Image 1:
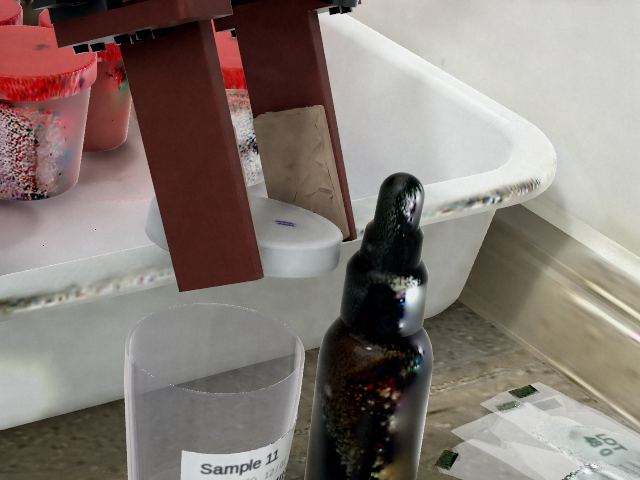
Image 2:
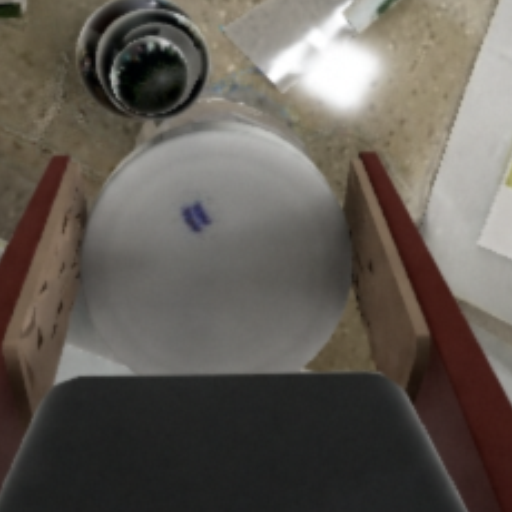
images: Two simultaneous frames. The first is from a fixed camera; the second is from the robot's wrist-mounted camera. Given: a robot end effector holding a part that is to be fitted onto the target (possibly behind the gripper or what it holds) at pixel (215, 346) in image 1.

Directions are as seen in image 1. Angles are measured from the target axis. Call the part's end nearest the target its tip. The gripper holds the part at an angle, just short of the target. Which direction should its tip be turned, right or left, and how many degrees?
Right, 6 degrees

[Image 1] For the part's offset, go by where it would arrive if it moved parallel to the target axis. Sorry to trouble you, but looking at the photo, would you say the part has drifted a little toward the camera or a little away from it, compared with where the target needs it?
away

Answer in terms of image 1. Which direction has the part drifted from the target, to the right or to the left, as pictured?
It has drifted to the right.

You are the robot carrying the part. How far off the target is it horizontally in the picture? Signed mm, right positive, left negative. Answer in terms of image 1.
+4.8 mm

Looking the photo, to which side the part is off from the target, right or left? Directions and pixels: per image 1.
Right

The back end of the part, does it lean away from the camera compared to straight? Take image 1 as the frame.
Yes

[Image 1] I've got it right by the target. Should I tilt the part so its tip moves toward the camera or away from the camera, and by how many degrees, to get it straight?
Tip away from the camera, 12°

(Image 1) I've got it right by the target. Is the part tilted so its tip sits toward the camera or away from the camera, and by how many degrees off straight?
Tip toward the camera, 12°
